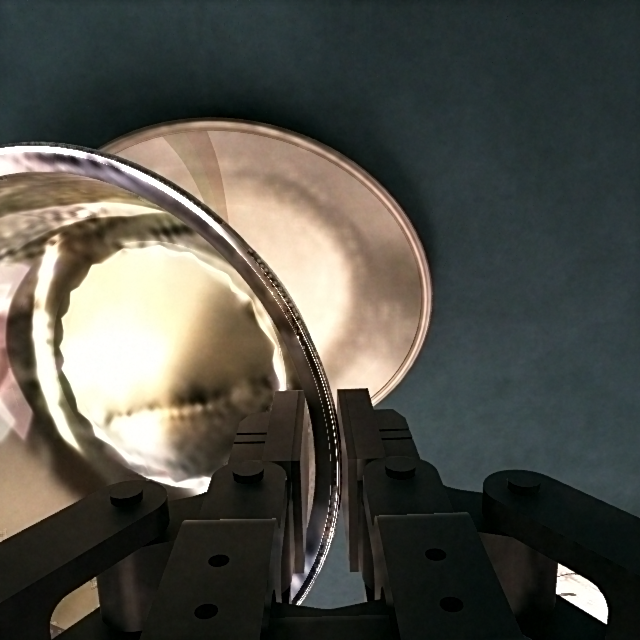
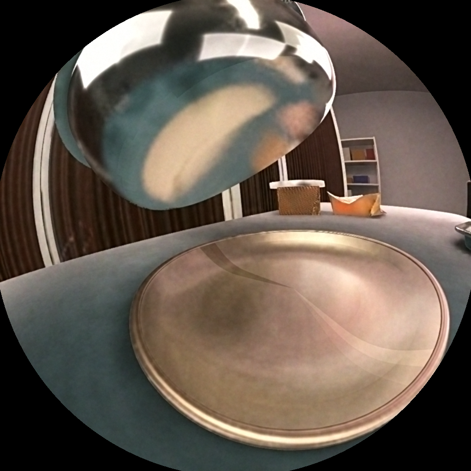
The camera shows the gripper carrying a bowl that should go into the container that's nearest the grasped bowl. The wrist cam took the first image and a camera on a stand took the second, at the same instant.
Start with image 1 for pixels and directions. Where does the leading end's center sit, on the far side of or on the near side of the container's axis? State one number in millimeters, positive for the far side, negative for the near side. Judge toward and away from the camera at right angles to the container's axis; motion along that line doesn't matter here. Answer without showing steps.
-8

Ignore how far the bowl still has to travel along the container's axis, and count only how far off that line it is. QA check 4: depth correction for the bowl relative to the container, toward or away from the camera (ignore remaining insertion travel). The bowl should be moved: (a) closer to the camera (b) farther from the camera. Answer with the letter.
b

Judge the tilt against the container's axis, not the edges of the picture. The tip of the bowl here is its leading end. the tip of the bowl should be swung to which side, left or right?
left

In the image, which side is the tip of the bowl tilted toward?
Right

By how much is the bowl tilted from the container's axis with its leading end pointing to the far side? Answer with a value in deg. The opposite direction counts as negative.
+15.9
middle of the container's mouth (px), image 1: (232, 309)
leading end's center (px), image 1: (166, 368)
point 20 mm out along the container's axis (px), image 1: (224, 347)
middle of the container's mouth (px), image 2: (294, 261)
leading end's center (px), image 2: (248, 161)
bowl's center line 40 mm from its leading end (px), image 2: (203, 99)
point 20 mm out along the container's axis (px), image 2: (294, 217)
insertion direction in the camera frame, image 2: [0.09, 0.97, 0.23]
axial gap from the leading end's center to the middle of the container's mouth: 44 mm
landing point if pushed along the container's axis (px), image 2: (256, 263)
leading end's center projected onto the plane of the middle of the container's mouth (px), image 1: (193, 279)

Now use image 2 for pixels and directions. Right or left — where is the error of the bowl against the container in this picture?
Left
